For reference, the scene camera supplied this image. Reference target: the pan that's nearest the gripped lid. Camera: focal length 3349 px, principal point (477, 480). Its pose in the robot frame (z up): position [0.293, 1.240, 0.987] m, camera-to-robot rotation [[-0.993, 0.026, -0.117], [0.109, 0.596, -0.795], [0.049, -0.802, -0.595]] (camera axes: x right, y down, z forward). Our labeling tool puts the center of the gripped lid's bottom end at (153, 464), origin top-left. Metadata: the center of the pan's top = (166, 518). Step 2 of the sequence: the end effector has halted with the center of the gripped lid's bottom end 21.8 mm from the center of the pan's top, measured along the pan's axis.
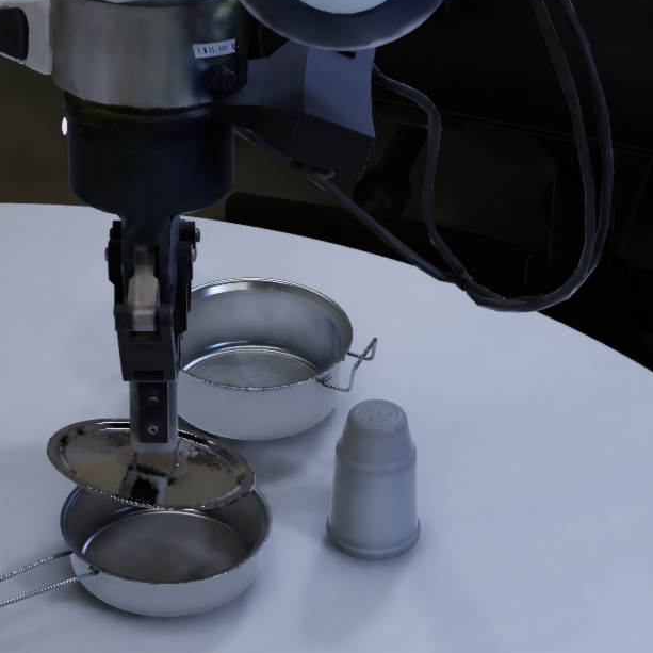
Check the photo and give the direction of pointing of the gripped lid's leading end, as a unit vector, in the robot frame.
[0.17, 0.20, -0.96]

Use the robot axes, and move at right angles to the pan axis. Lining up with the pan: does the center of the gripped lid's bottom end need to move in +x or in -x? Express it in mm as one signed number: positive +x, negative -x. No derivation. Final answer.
-6

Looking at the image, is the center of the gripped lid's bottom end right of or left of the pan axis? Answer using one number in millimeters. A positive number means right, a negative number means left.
-6

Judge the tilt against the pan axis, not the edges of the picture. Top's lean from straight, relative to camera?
12° away from the camera.

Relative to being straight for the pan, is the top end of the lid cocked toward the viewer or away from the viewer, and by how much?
Away from the viewer, 12°

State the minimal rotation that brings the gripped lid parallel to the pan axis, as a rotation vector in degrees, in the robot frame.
[-12, 10, 0]

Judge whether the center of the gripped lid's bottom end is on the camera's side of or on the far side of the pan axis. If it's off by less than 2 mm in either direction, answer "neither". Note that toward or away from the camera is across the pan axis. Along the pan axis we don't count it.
far side

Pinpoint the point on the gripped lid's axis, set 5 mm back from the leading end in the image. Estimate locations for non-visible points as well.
(154, 455)

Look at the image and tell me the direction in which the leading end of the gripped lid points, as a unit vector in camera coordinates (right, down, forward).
[-0.19, 0.90, 0.39]

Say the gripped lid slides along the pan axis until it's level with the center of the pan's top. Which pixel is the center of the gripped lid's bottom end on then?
(153, 501)

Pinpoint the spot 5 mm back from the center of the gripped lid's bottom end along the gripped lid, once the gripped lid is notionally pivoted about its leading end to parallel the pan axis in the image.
(153, 456)

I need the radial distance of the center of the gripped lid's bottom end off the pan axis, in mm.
15 mm
